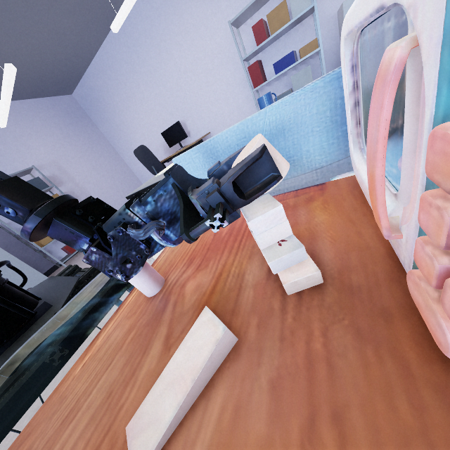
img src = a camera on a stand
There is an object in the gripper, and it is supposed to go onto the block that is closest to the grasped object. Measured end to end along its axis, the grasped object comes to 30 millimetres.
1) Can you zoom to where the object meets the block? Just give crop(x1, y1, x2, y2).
crop(220, 110, 370, 260)
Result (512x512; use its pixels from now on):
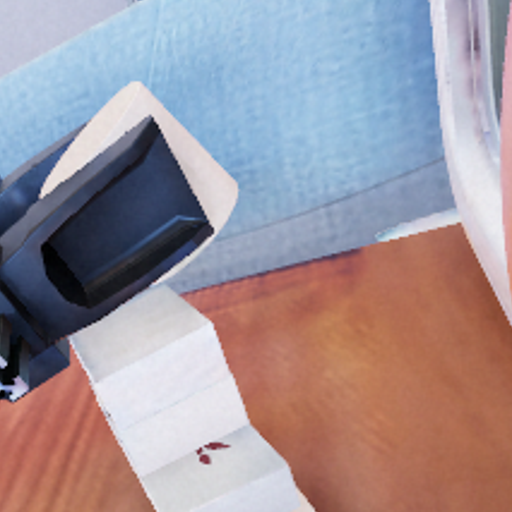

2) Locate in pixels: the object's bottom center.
(182, 233)

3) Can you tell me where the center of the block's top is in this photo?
(131, 328)

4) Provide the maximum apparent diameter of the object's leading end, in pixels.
142 px

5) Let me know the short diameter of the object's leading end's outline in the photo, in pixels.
48 px

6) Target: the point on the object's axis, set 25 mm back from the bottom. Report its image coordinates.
(102, 157)

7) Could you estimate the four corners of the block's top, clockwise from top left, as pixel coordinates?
(65, 332), (163, 280), (213, 322), (94, 384)

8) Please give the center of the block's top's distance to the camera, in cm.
14.6 cm

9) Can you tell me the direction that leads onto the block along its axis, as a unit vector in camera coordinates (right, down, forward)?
[0.45, 0.75, 0.48]

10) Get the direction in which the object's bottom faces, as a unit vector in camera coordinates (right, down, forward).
[0.77, 0.56, 0.32]

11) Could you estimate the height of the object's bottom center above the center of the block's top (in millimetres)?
17.6 mm

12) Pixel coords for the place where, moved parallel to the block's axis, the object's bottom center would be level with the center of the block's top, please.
(205, 298)

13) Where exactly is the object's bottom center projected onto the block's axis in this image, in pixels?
(104, 268)

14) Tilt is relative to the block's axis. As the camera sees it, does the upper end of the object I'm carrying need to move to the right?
Yes

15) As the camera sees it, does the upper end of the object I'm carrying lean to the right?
No
